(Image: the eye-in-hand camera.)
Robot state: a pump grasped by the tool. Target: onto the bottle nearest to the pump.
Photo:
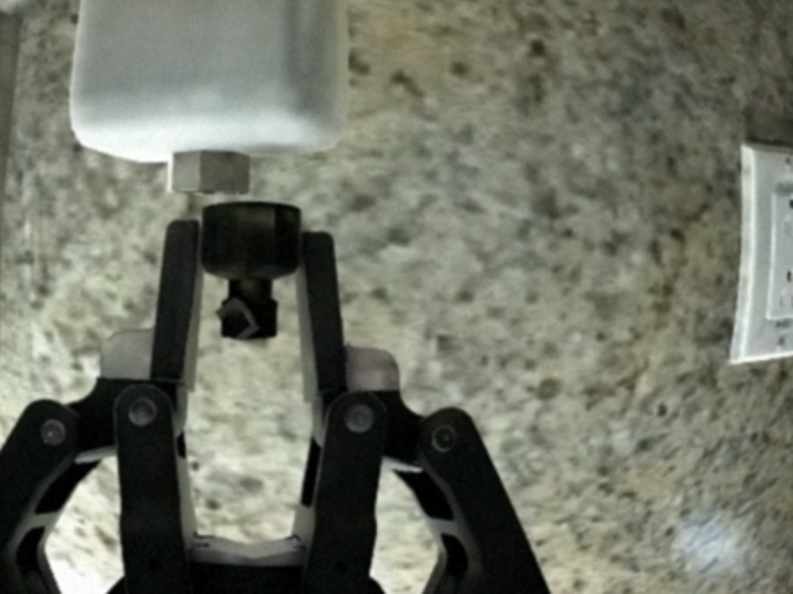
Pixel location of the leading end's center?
(252, 208)
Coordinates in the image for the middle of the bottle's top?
(207, 192)
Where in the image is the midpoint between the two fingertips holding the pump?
(250, 243)
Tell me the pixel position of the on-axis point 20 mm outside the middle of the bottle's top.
(205, 275)
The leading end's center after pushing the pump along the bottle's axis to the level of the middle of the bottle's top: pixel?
(252, 193)
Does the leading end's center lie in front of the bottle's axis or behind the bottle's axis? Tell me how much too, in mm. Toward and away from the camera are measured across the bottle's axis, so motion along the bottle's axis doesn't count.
Hard to tell from this view: somewhere between 27.0 mm in front and 3.0 mm behind. A closer look or another angle would help.
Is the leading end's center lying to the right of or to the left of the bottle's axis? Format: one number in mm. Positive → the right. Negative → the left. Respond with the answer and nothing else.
10.6
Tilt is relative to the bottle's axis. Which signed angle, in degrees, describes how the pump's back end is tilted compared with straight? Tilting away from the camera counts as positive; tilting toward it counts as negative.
-7°
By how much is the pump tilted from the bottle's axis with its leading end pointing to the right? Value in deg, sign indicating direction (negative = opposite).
0
